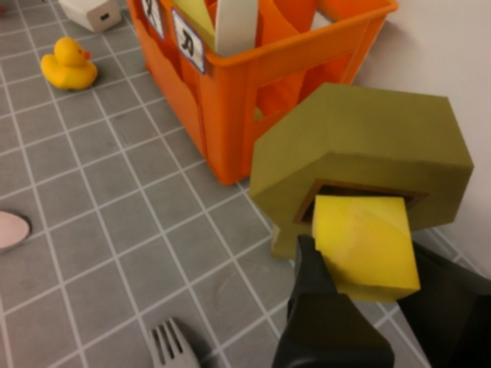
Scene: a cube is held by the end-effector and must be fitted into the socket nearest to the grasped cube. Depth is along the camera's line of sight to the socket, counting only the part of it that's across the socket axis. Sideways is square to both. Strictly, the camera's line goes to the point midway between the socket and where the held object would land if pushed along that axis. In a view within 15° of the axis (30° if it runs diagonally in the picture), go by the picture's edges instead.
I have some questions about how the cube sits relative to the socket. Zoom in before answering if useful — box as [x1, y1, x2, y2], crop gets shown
[270, 130, 490, 350]
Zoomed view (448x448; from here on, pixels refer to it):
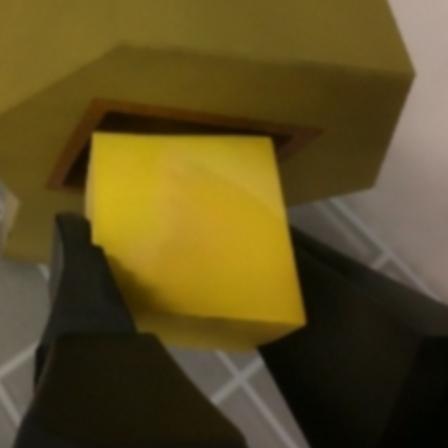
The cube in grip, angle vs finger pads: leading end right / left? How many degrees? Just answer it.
Right, 6°
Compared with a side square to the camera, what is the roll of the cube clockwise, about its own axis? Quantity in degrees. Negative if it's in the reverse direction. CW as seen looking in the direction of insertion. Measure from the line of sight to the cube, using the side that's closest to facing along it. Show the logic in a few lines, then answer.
Across its leading end, its midline runs from (87, 166) to (247, 172)
Square to the camera, that would run from (88, 173) to (251, 165)
So it's rolled about 12° clockwise
=> +12
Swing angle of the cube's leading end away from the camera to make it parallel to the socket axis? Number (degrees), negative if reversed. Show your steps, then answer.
If it were straight, the cube would be seen about 66° from end-on
It's seen about 65° from end-on
Its rear end leans 66 - 65 = 1° closer to the camera, so its leading end points farther from the camera
=> -1
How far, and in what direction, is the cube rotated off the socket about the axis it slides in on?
12 degrees counterclockwise
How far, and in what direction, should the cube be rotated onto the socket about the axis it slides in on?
12 degrees clockwise
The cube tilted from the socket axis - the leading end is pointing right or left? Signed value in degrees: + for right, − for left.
0
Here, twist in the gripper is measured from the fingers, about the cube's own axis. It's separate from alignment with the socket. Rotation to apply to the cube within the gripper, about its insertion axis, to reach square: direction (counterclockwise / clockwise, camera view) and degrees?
clockwise, 10°
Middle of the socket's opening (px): (164, 163)
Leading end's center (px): (165, 169)
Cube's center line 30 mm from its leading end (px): (179, 307)
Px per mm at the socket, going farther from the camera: 1.8
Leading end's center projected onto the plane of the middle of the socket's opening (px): (164, 159)
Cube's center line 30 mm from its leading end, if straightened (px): (179, 307)
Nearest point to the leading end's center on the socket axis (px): (165, 173)
